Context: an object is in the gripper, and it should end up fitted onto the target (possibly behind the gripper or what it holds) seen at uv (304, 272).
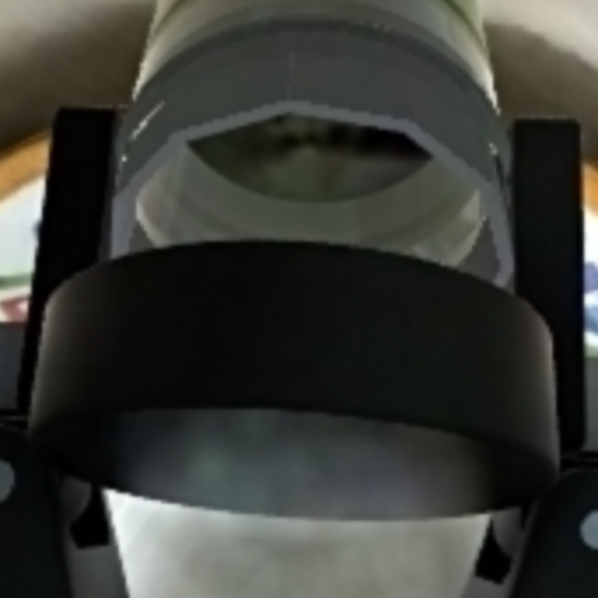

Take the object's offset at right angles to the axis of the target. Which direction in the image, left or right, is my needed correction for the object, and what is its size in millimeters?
Right, 1 mm

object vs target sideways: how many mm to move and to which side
1 mm, right

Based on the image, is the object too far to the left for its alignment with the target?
Yes

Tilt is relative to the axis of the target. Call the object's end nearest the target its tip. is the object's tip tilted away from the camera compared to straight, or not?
no

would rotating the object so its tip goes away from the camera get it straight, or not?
yes

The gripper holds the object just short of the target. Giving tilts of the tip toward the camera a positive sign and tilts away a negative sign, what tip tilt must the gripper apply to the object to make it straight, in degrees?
-20°
